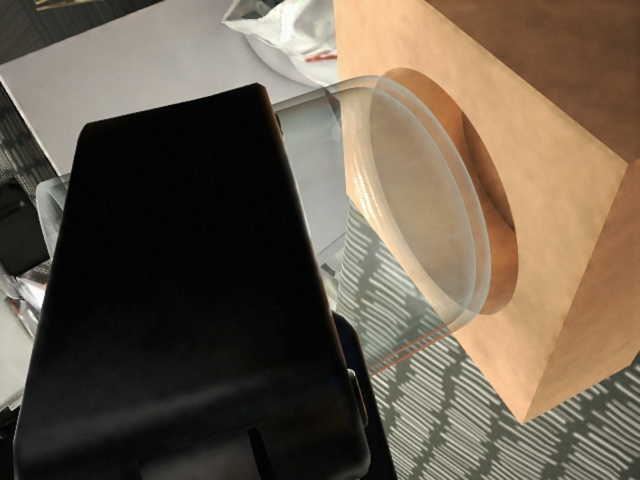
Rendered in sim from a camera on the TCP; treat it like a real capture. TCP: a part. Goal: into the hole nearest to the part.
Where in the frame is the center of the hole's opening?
[433, 195]
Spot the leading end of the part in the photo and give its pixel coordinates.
[419, 197]
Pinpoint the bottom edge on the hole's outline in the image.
[485, 314]
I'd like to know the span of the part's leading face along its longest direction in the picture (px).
249 px
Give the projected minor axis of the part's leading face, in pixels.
101 px
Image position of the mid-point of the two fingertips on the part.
[248, 237]
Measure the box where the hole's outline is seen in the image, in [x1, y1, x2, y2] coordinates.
[369, 67, 518, 314]
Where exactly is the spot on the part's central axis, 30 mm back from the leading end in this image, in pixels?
[325, 238]
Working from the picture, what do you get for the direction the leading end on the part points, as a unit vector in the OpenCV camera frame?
[0.89, -0.38, 0.23]
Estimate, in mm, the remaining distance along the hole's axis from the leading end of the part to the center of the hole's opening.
9.0 mm
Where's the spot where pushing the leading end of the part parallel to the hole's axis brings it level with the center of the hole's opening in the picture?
[446, 186]
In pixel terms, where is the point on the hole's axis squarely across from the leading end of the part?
[408, 206]
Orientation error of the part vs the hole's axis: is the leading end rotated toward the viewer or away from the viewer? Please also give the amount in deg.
0 degrees
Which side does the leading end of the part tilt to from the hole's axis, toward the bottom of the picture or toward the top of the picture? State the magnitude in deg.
0 degrees
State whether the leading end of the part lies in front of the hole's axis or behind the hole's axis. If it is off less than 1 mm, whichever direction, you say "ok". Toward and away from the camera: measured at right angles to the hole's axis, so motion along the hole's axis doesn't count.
in front
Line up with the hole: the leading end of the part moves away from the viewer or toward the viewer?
away
